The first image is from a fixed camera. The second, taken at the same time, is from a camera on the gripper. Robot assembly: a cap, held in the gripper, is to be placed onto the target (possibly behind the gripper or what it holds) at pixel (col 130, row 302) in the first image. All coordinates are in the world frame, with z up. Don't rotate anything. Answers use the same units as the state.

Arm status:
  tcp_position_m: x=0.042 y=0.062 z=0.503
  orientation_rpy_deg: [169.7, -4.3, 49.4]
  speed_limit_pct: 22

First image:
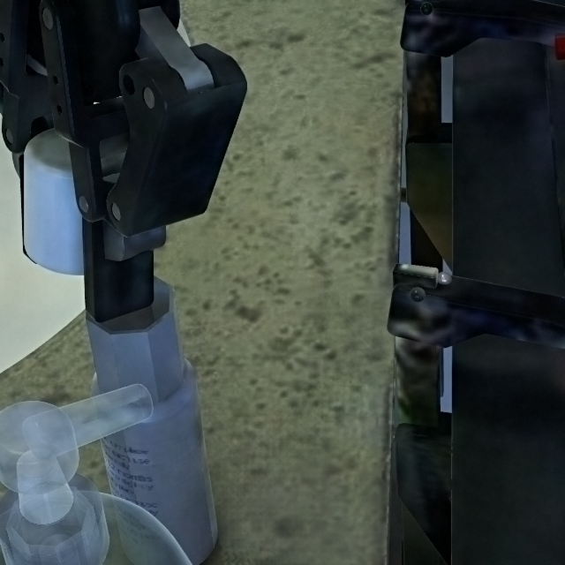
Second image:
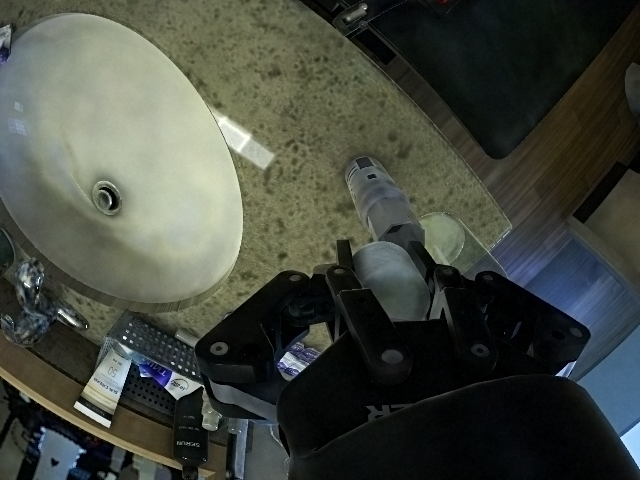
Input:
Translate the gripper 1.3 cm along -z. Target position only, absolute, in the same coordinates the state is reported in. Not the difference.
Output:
x=0.042 y=0.062 z=0.490
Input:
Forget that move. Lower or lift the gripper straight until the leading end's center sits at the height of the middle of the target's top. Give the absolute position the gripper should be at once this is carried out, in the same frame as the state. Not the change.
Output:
x=0.042 y=0.062 z=0.487
